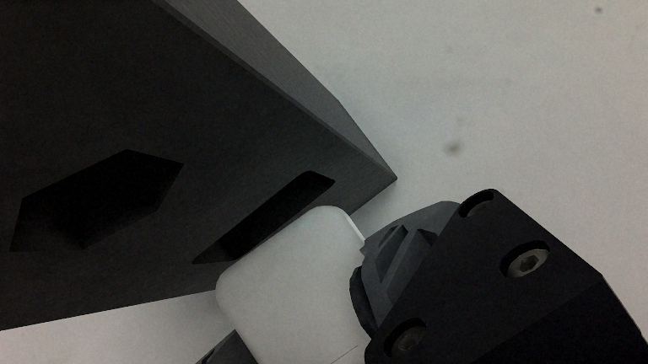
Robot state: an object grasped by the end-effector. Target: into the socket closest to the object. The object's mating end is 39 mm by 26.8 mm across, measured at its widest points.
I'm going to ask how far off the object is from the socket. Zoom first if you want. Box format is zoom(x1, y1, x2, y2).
zoom(120, 74, 410, 364)
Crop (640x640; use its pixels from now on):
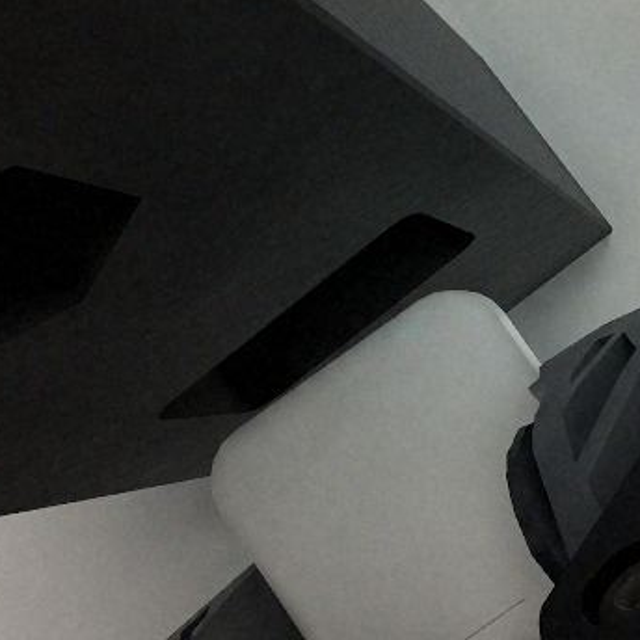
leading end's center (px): (342, 360)
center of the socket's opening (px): (325, 322)
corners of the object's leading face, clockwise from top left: (199, 454), (445, 279), (461, 282), (257, 426)
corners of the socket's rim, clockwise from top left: (146, 421), (412, 208), (481, 237), (258, 411)
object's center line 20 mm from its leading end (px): (434, 495)
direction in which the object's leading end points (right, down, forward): [-0.57, -0.81, 0.09]
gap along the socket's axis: 0.5 cm
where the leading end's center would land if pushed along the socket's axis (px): (320, 326)
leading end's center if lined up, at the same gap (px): (348, 356)

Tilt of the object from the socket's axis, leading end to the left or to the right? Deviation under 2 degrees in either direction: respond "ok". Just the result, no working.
ok

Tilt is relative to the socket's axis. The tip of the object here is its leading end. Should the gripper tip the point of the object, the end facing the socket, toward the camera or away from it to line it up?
Away from it

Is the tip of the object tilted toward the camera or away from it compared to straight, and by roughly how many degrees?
Toward the camera, 10.2°

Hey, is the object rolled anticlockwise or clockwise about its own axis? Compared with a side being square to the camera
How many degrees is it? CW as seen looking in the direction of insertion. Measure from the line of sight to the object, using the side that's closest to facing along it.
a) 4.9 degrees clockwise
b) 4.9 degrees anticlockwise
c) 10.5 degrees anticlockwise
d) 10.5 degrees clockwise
c

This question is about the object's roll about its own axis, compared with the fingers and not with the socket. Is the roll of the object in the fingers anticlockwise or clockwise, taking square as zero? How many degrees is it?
clockwise, 7.0 degrees

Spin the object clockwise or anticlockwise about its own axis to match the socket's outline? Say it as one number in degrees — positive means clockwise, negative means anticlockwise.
-8.2
